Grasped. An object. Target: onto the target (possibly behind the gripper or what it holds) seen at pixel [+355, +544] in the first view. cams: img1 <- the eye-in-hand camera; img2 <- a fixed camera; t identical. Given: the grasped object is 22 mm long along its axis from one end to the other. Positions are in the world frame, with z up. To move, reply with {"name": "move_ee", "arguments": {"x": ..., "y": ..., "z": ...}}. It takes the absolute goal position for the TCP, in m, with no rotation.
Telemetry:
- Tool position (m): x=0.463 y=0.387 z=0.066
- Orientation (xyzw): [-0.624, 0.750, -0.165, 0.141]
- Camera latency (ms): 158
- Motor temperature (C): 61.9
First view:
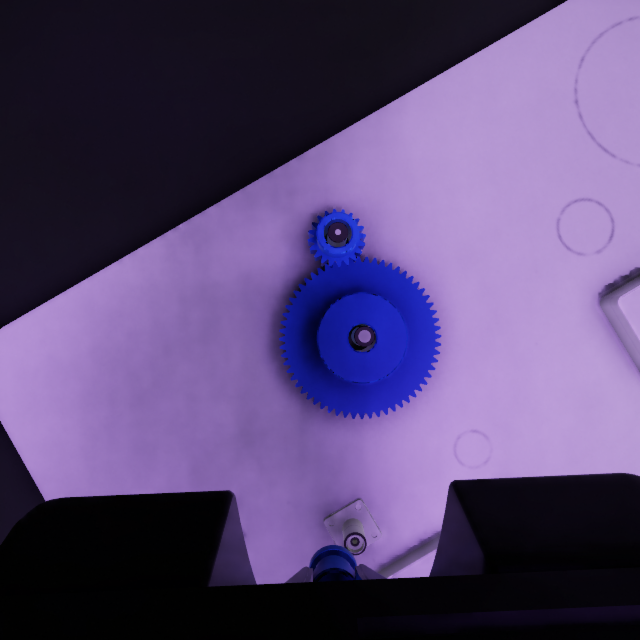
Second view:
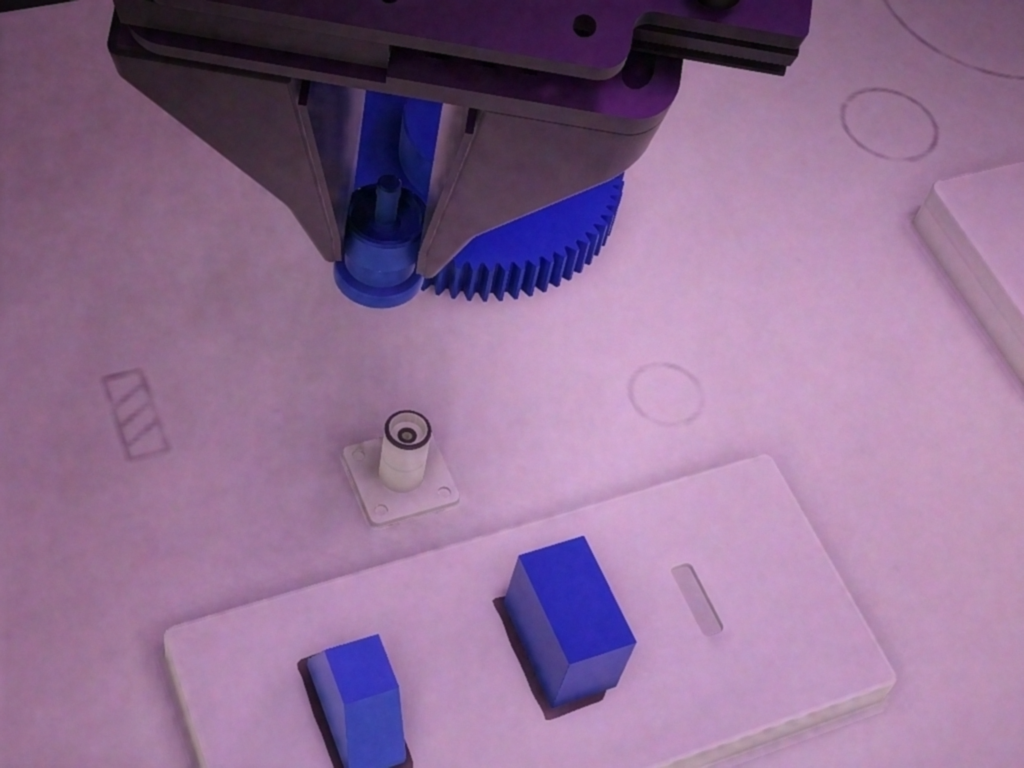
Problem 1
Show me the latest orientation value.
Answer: [-0.624, 0.750, -0.165, 0.141]
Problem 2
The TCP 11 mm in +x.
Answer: {"name": "move_ee", "arguments": {"x": 0.474, "y": 0.387, "z": 0.066}}
